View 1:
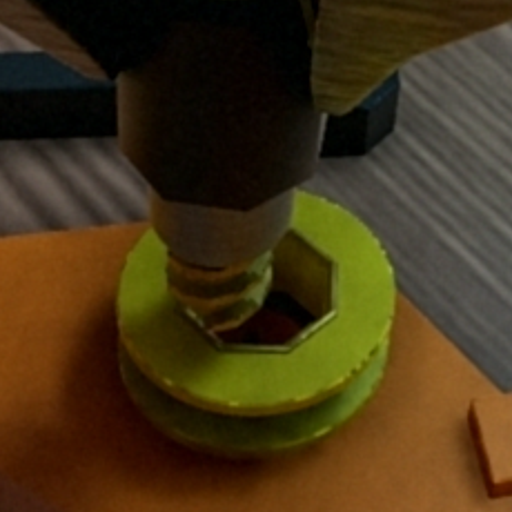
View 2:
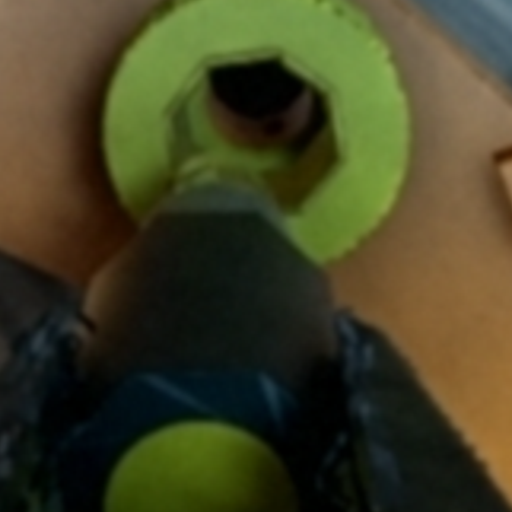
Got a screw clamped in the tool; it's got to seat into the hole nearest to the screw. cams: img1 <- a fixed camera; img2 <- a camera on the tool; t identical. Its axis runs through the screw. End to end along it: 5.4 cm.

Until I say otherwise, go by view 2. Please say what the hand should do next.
Shift the screw 3.6 mm to the right and 5.5 mm toward the viewer. Then push it straight in.
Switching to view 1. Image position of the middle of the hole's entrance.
(258, 285)
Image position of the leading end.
(218, 294)
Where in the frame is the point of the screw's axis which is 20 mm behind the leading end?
(222, 183)
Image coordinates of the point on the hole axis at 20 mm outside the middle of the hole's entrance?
(263, 177)
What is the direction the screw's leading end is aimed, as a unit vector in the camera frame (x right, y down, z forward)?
[-0.17, 0.74, 0.65]
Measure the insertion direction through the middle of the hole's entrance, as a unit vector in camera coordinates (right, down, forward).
[-0.16, 0.75, 0.64]
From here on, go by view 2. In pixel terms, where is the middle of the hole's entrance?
(254, 137)
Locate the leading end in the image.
(218, 196)
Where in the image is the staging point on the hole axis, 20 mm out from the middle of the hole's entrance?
(253, 209)
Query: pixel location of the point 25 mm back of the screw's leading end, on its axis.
(213, 307)
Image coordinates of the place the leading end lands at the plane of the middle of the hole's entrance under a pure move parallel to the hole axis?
(220, 182)
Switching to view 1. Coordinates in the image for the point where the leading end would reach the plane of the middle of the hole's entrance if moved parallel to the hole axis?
(217, 315)
